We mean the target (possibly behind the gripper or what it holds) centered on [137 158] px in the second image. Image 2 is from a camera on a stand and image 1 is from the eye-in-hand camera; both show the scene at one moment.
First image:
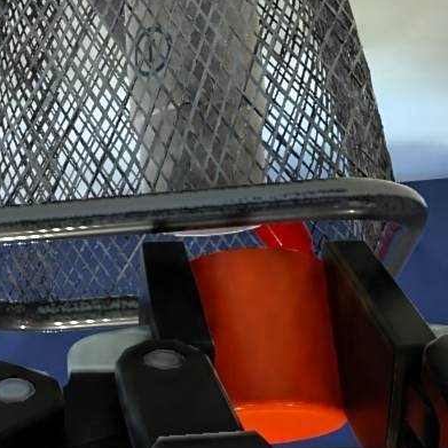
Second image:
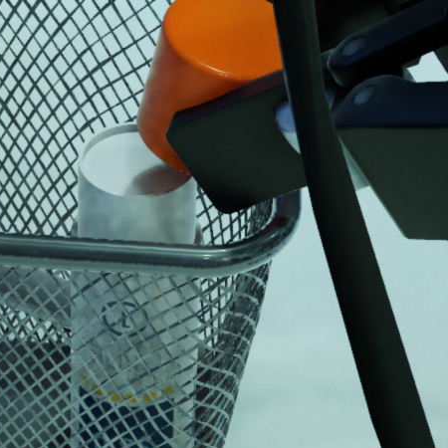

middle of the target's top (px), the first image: (206, 222)
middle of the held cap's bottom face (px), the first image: (246, 277)
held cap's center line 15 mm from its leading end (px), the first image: (255, 364)
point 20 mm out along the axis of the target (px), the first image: (215, 330)
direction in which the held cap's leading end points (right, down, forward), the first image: [-0.02, -0.87, 0.49]
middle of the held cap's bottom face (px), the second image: (205, 131)
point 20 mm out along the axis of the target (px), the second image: (139, 79)
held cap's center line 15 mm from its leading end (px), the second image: (222, 72)
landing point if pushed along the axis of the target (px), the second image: (202, 183)
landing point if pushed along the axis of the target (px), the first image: (239, 202)
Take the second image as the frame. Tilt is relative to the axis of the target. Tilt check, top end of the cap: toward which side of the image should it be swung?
Left
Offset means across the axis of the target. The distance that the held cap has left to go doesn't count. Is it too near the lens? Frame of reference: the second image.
Yes
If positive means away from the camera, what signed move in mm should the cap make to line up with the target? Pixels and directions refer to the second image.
+6.9 mm
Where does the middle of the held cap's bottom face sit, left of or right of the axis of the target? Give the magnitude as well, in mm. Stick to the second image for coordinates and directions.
13.0 mm right
